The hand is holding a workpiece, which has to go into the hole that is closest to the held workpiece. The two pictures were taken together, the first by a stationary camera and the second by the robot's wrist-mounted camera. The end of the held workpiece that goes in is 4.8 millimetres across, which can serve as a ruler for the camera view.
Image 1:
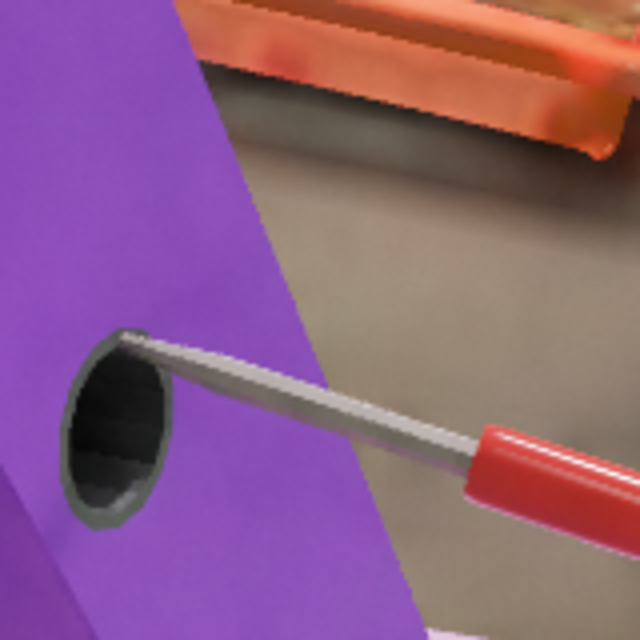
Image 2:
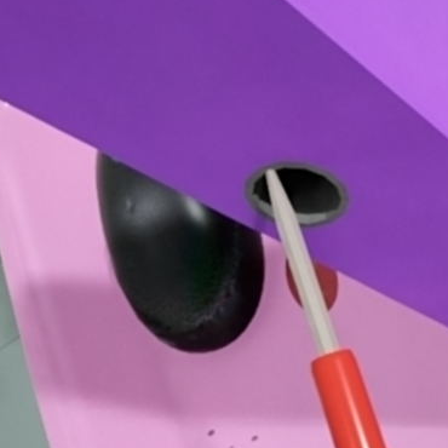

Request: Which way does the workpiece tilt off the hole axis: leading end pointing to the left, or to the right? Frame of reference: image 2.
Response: left
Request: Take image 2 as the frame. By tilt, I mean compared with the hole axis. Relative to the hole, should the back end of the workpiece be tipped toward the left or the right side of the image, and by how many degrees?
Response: Toward the left side, 21 degrees
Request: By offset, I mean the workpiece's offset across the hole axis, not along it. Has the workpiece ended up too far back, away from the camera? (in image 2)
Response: No
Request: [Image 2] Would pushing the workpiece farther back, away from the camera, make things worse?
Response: No
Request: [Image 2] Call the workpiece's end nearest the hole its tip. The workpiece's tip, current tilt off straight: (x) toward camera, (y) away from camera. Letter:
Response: x
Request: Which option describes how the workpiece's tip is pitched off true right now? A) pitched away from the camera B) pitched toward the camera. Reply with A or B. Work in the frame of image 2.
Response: B
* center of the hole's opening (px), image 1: [118, 429]
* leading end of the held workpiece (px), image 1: [121, 341]
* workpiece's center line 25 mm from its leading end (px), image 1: [524, 477]
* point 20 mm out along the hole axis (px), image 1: [414, 483]
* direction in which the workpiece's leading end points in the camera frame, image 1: [-0.94, -0.31, 0.10]
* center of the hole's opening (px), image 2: [297, 197]
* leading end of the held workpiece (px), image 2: [270, 172]
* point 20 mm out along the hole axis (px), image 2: [285, 349]
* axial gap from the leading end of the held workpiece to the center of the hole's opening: 1.1 mm
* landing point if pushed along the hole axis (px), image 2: [271, 164]
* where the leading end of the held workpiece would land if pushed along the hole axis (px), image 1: [106, 338]
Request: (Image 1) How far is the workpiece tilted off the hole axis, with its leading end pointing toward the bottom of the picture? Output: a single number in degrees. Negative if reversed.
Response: -9
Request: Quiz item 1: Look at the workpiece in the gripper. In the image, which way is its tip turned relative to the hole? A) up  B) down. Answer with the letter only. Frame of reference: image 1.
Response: A
